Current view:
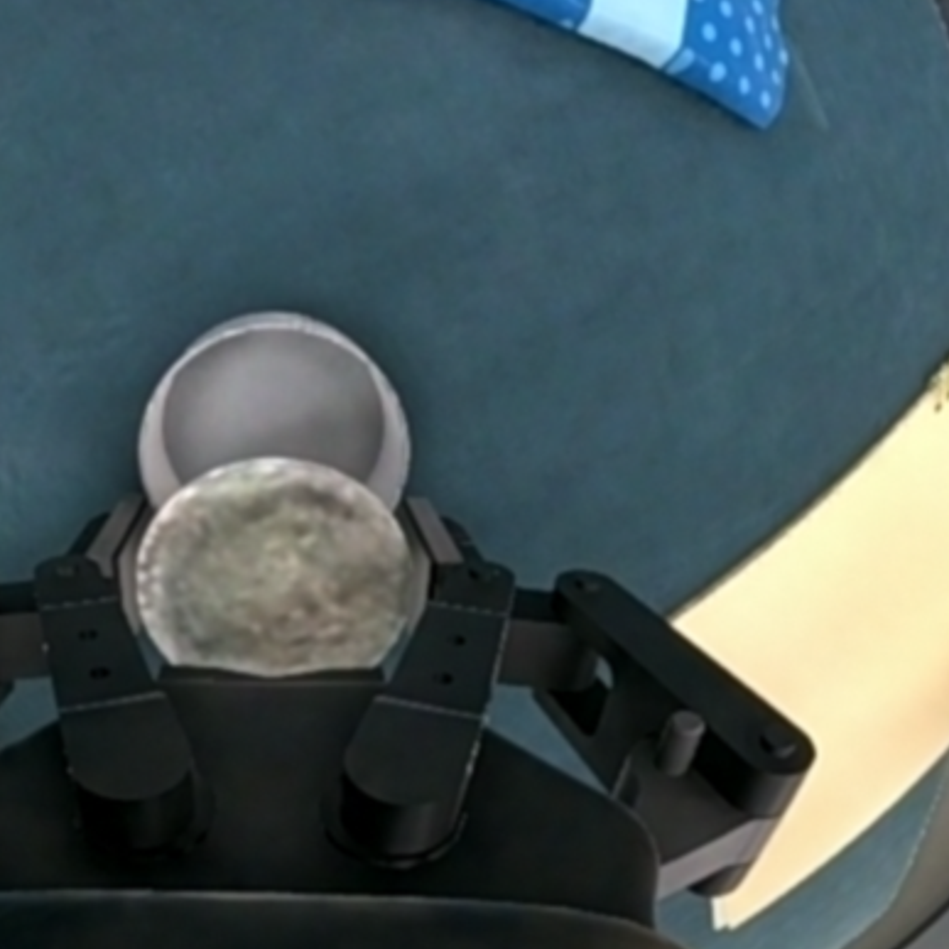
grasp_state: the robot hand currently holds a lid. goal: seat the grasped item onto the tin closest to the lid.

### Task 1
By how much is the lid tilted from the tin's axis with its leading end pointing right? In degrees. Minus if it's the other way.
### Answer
+1
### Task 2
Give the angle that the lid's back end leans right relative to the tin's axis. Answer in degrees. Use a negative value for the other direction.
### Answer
-1
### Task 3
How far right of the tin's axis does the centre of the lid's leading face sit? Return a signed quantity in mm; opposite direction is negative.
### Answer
-0.6
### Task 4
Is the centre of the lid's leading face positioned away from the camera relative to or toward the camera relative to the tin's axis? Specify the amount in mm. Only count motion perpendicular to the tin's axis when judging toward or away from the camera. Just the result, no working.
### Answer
away, 26.2 mm
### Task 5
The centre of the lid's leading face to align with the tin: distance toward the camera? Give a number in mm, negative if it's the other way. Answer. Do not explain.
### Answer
+26.2
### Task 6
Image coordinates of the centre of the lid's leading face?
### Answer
(274, 588)
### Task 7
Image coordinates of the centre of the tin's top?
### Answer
(274, 459)
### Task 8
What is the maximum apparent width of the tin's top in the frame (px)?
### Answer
271 px
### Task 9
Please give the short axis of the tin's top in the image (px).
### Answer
255 px
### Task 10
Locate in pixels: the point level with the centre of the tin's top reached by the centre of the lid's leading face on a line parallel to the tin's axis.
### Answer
(273, 571)
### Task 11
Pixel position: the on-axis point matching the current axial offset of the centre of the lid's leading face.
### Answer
(274, 472)
